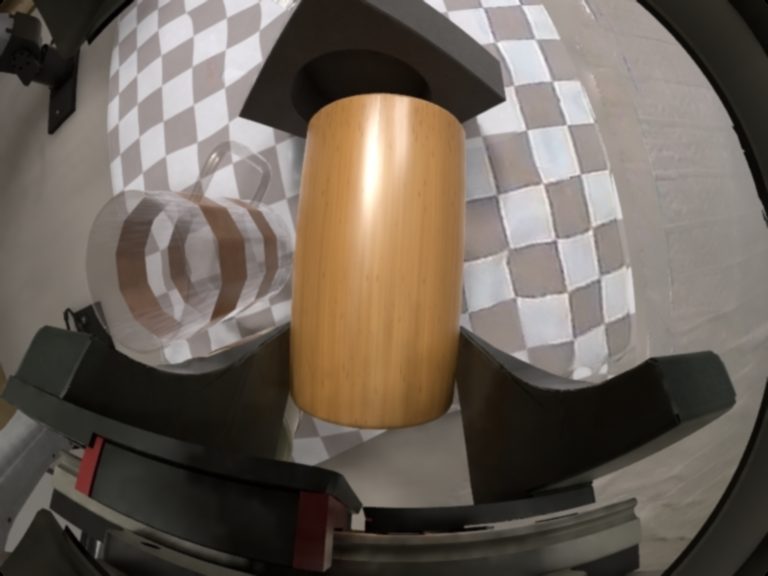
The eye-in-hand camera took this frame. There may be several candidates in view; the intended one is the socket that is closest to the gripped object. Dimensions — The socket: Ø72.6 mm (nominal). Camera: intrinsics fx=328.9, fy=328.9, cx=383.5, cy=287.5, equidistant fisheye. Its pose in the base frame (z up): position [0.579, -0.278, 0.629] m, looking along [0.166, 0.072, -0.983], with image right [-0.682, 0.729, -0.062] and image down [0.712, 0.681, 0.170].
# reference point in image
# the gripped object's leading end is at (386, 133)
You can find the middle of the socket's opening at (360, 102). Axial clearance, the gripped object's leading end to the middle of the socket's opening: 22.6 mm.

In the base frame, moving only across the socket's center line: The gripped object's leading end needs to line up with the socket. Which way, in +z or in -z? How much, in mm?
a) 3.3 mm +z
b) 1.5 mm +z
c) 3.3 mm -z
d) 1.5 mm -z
c
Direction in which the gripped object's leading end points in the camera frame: [0.06, -1.00, 0.00]
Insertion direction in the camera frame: [0.08, -0.98, 0.17]

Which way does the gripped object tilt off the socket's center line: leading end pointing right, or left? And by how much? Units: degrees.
Left, 2°

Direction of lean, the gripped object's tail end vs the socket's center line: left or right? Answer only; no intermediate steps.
Right

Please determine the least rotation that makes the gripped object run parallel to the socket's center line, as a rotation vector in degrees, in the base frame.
[7, -8, -1]

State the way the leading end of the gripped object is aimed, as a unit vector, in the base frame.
[-0.75, -0.64, -0.17]
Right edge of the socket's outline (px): (431, 112)
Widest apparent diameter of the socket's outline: 143 px
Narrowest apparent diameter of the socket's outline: 92 px
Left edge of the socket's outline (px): (290, 97)
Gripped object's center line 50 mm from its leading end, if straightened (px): (377, 233)
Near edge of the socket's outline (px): (365, 49)
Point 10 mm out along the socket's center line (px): (358, 116)
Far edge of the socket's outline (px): (357, 141)

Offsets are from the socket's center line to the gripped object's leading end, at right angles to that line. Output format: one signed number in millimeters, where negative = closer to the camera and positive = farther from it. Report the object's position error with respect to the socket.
-5.7

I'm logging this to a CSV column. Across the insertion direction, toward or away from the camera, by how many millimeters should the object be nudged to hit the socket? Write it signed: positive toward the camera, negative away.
-5.7

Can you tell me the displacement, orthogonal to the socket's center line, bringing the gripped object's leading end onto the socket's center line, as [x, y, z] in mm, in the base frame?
[10.5, -10.9, -3.3]
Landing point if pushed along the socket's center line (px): (390, 98)

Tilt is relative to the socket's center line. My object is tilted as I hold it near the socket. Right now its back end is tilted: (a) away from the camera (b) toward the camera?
a

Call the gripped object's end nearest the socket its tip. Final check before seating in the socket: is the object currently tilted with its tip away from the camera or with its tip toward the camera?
It is tilted with its tip 10° toward the camera.

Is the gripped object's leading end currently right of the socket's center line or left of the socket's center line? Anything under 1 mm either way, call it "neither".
Right

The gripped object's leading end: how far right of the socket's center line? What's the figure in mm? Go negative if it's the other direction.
14.4
